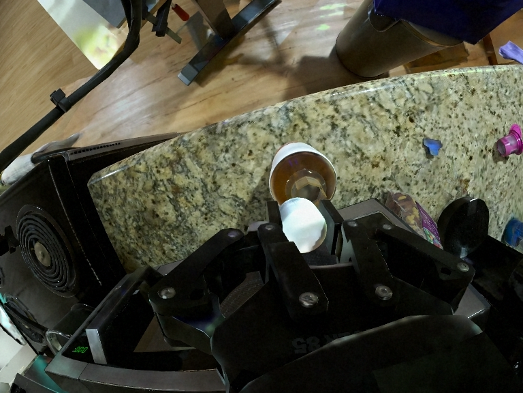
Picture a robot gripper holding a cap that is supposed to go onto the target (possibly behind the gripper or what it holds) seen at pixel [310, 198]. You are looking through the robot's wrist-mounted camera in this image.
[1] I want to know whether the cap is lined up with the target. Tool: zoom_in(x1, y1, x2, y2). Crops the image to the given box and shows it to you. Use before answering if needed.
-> zoom_in(250, 150, 370, 270)
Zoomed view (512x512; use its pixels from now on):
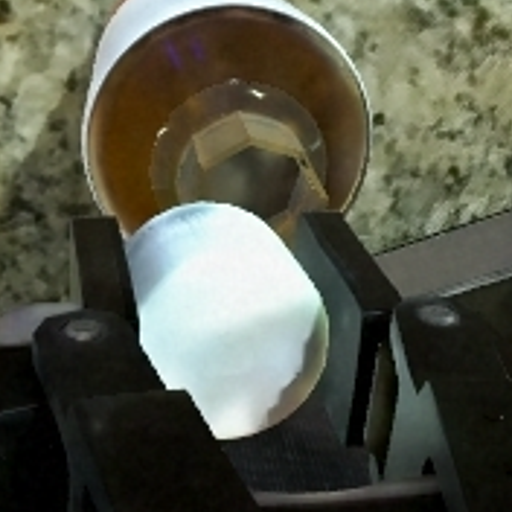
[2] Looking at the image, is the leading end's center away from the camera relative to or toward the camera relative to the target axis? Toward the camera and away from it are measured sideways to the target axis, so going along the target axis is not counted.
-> away
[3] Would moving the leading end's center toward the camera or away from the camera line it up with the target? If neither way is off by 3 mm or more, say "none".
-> toward
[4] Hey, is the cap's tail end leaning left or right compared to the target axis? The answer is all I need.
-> right
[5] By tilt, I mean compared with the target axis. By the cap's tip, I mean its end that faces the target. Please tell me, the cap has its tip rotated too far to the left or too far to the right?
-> Too far to the left.
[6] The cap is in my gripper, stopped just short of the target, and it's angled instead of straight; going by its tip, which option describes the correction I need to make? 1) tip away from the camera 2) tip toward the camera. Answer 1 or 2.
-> 1
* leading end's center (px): (202, 291)
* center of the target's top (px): (257, 207)
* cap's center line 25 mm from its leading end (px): (229, 361)
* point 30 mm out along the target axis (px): (281, 267)
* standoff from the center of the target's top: 14.2 mm
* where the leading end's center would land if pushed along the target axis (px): (196, 261)
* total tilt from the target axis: 5 degrees
